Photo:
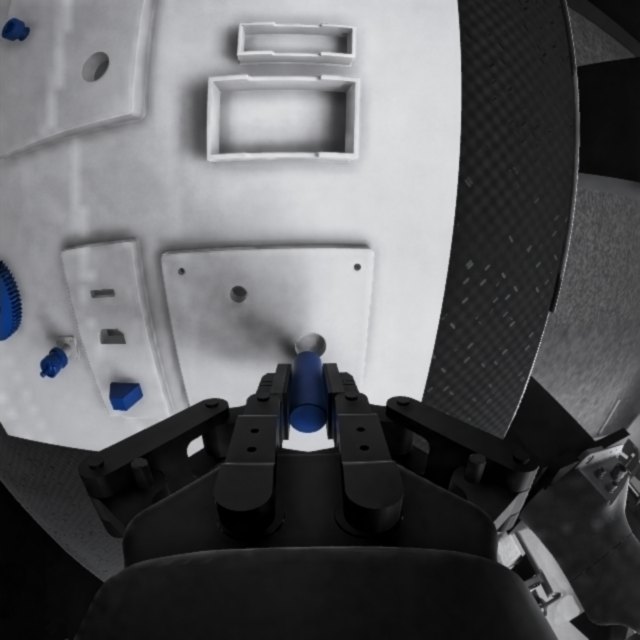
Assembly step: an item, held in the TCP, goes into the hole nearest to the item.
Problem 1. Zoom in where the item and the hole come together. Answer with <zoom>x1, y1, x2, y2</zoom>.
<zoom>260, 310, 400, 450</zoom>
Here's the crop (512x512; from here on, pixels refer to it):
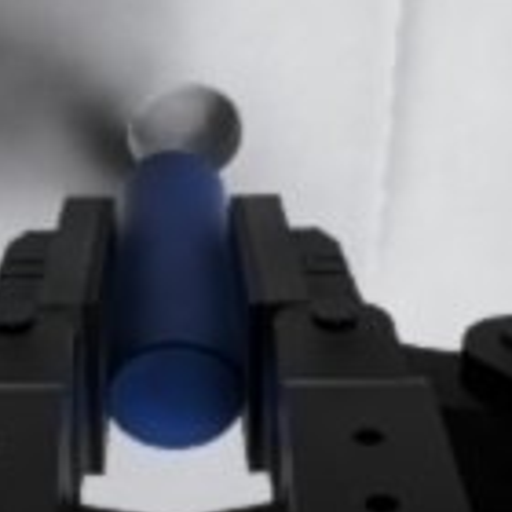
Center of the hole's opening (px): (185, 134)
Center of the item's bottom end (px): (172, 197)
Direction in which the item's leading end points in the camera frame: [-0.04, -0.35, 0.93]
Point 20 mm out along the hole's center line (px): (198, 206)
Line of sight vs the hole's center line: 30°
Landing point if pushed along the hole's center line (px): (169, 175)
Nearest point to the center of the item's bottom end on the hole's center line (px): (189, 155)

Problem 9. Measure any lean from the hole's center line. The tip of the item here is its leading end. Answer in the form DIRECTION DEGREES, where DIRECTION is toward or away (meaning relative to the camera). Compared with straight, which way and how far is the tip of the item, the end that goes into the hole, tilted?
away 5

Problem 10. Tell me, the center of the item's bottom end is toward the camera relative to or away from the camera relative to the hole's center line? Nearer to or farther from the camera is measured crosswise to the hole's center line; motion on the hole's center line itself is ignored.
Away
